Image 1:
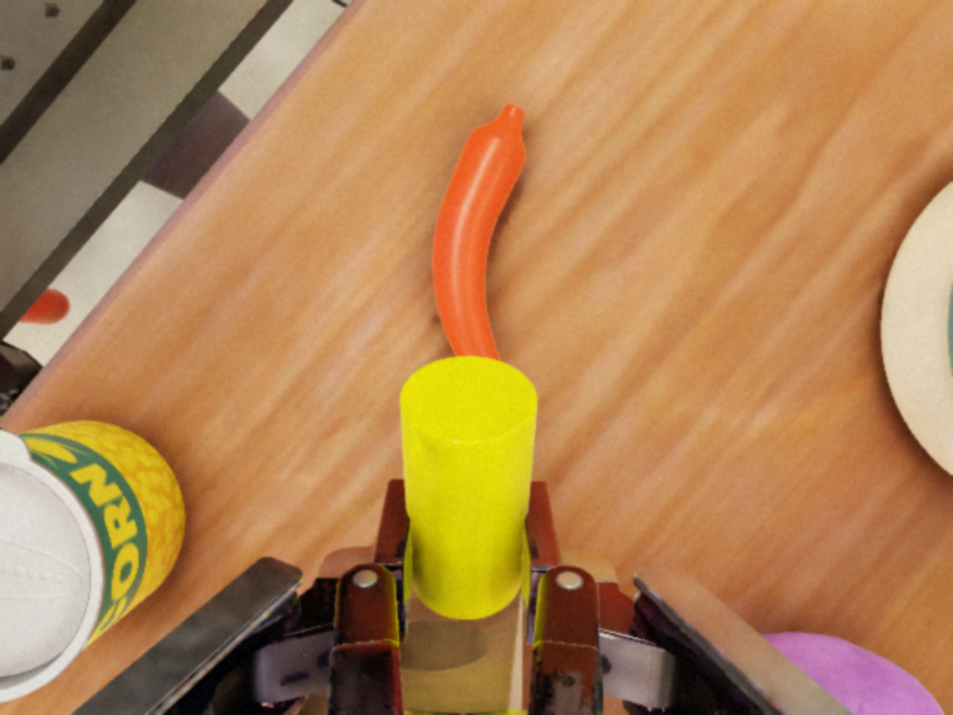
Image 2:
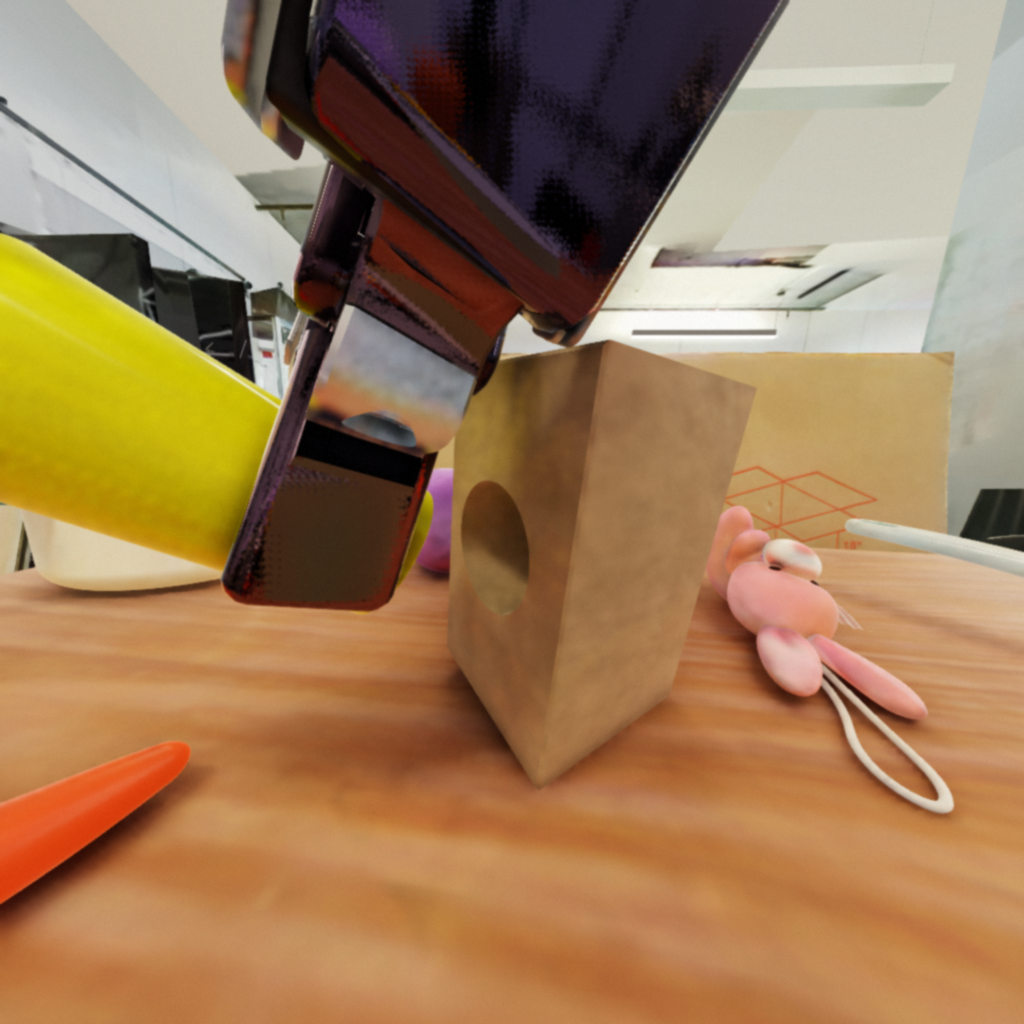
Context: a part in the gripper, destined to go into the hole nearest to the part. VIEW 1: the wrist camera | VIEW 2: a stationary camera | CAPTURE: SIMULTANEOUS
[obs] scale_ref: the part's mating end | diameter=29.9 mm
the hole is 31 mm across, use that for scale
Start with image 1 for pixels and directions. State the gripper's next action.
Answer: Swing the part's rear end 34 deg to the far side, pivoting on its leading end. Shift the part 9.2 mm left and 0.5 mm to the far side. Then push it straight in.
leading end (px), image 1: [466, 571]
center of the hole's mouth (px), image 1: [431, 643]
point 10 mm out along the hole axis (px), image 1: [431, 606]
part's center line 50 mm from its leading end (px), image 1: [468, 429]
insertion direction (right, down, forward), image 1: [0.00, 1.00, 0.04]
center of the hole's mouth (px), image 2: [489, 547]
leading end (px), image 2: [392, 547]
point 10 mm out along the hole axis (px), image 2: [449, 553]
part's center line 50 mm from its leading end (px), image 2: [62, 392]
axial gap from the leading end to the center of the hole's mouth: 19.5 mm
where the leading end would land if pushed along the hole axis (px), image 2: [471, 536]
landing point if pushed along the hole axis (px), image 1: [466, 643]
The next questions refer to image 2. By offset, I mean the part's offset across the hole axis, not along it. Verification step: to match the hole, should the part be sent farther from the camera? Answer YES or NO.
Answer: NO
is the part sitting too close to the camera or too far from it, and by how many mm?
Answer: too far from the camera, 8.7 mm
